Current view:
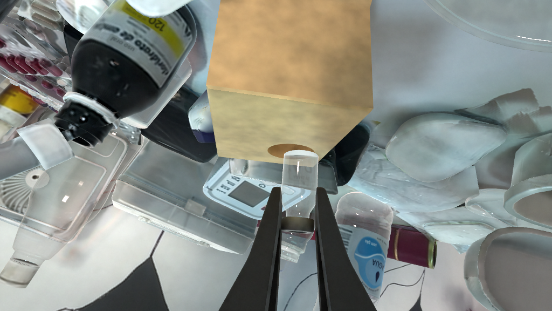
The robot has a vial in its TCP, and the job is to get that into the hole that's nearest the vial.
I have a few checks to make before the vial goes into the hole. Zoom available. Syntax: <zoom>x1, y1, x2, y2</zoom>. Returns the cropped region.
<zoom>250, 130, 370, 250</zoom>
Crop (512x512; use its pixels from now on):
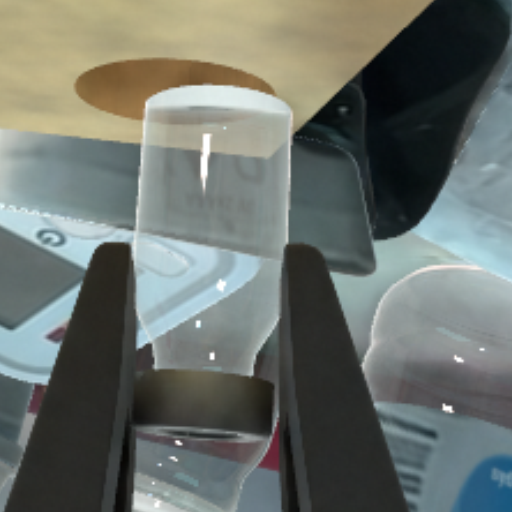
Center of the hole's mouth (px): (174, 94)
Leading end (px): (218, 111)
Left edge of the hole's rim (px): (74, 88)
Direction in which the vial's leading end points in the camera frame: [0.08, -0.94, 0.34]
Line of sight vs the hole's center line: 71 degrees
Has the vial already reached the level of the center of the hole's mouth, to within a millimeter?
Yes
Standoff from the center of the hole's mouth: 1 mm
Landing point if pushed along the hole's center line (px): (218, 106)
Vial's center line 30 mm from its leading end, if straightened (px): (204, 391)
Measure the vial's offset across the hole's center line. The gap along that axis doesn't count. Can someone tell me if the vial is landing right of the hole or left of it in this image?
It's landing right of it.
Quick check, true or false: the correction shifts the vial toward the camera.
True
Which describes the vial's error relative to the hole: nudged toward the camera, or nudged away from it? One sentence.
It's nudged away from the camera.
